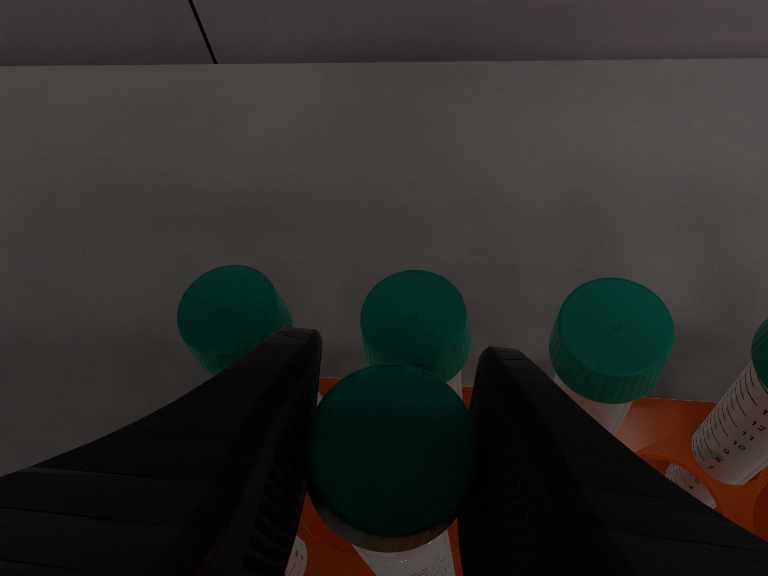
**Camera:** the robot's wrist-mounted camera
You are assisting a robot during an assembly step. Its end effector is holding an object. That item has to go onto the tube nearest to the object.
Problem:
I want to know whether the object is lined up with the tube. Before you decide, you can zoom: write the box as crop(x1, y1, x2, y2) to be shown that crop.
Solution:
crop(260, 316, 520, 576)
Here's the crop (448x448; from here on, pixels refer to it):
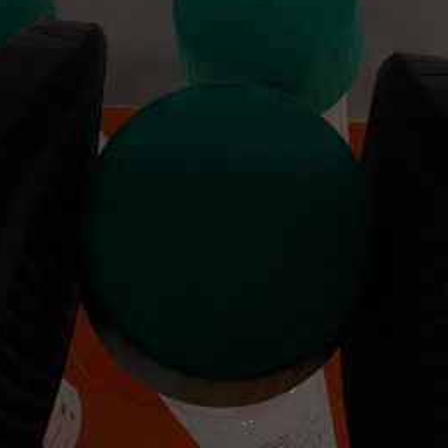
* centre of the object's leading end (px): (220, 254)
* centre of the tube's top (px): (227, 334)
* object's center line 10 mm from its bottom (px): (228, 225)
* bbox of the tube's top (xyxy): [139, 248, 313, 428]
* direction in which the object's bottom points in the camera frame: [-0.04, 0.42, 0.91]
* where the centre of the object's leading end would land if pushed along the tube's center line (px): (253, 337)
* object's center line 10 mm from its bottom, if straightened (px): (203, 211)
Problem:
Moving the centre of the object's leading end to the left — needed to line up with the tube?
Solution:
yes
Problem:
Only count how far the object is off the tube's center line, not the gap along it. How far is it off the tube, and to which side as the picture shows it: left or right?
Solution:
2.5 mm to the right
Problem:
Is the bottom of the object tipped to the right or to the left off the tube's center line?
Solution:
left
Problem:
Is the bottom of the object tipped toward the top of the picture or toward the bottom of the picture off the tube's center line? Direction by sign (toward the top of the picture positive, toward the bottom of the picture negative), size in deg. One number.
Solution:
5
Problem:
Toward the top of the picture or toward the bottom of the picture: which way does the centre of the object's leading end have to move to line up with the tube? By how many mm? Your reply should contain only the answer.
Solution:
up, 0.4 mm
